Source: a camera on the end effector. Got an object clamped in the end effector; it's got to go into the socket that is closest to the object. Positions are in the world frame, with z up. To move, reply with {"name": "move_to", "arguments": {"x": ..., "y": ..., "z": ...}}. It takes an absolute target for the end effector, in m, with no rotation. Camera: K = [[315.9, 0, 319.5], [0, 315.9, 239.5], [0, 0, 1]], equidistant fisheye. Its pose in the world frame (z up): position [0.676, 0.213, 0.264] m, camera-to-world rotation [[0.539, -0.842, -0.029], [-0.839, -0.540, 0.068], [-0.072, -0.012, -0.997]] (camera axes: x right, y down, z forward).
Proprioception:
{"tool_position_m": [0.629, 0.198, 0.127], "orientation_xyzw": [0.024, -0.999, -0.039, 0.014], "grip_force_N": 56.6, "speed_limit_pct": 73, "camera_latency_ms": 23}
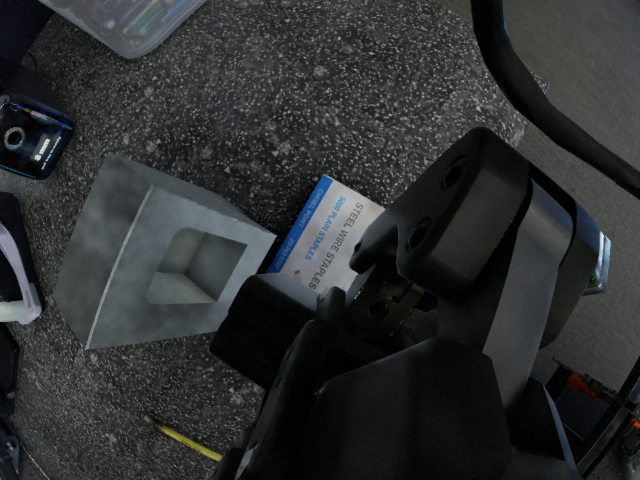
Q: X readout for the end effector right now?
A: 0.629 m
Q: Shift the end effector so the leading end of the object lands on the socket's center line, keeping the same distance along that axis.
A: {"name": "move_to", "arguments": {"x": 0.631, "y": 0.199, "z": 0.132}}
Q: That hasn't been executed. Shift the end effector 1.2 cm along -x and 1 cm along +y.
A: {"name": "move_to", "arguments": {"x": 0.617, "y": 0.208, "z": 0.127}}
